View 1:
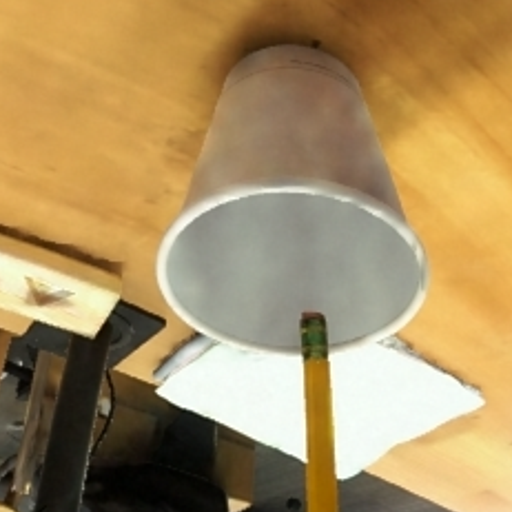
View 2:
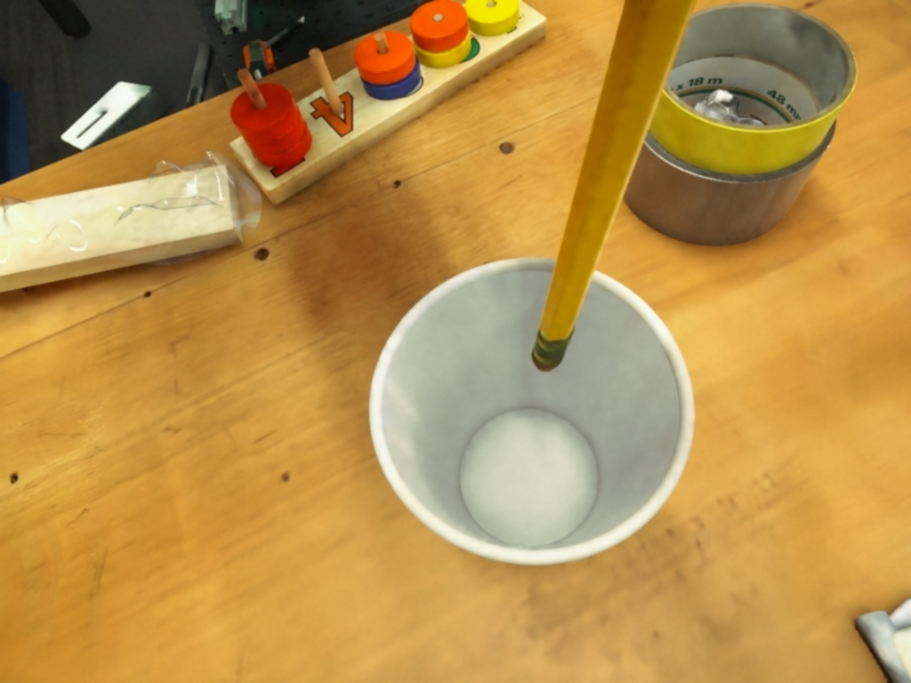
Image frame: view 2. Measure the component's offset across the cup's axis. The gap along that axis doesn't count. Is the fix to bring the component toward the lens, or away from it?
Toward the lens, 5.2 mm.
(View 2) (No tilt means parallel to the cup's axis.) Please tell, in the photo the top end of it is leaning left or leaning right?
right
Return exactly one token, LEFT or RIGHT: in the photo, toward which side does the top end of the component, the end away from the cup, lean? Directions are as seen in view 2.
RIGHT
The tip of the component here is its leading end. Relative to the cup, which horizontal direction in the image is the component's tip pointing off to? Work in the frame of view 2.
Left
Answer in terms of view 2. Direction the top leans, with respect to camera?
Away from the camera.
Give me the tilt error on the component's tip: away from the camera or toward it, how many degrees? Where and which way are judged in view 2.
Toward the camera, 1.8°
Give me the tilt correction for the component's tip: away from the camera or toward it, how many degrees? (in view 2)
Away from the camera, 1.8°
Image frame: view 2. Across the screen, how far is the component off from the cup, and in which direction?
5.4 mm to the right
